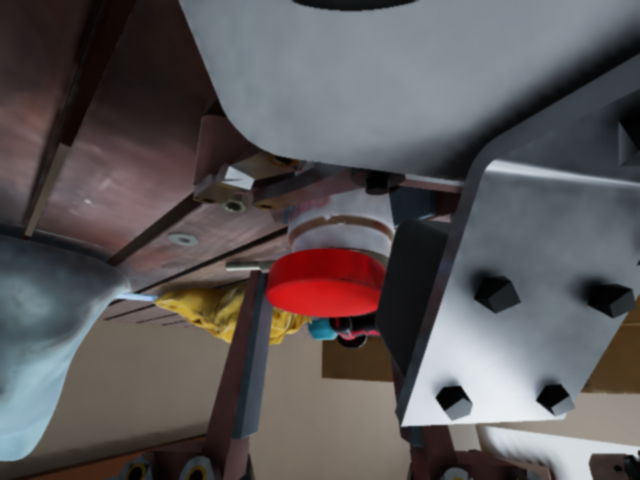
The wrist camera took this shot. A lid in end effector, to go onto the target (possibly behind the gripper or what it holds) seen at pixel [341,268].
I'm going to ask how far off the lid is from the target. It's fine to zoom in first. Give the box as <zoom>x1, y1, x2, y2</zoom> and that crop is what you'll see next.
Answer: <zoom>190, 120, 450, 380</zoom>
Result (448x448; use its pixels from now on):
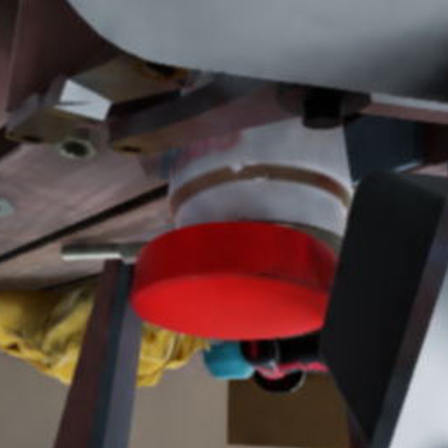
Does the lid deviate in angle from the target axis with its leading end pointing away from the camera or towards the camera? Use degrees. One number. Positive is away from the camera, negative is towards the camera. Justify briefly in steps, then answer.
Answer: Leading end at (236, 269)
10 mm back along its center line: (236, 304)
If it were straight, that would be at (236, 305)
The difference has a component of 0.9 px towards the camera
At about 0.85 px/mm, that's 0.9 / 0.85 = 1.1 mm
Its tail end leans asin(1.1 / 10) = 6° that way, so its leading end points away from the camera
Answer: 6
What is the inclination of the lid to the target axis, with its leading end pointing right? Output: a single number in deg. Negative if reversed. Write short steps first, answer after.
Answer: Leading end at (236, 269)
10 mm back along its center line: (236, 304)
If it were straight, that would be at (236, 305)
The difference has a component of 0.6 px left
At about 3.69 px/mm, that's 0.6 / 3.69 = 0.2 mm
Its tail end leans asin(0.2 / 10) = 1° that way, so its leading end points right
Answer: 1
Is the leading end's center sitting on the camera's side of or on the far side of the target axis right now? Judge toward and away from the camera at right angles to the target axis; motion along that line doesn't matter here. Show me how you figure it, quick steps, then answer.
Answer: Leading end at (236, 269), target at (260, 256)
Gap along the axis ≈ 5.5 mm
Pushed straight on, it lands at (236, 251)
Its miss has a component of 5.4 px towards the camera
Scale that way ≈ 1.16 px/mm
Offset = 5.4 / 1.16 = 4.7 mm
Answer: Camera's side
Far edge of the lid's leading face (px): (239, 302)
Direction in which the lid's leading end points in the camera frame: [0.02, -0.85, 0.53]
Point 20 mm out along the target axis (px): (263, 325)
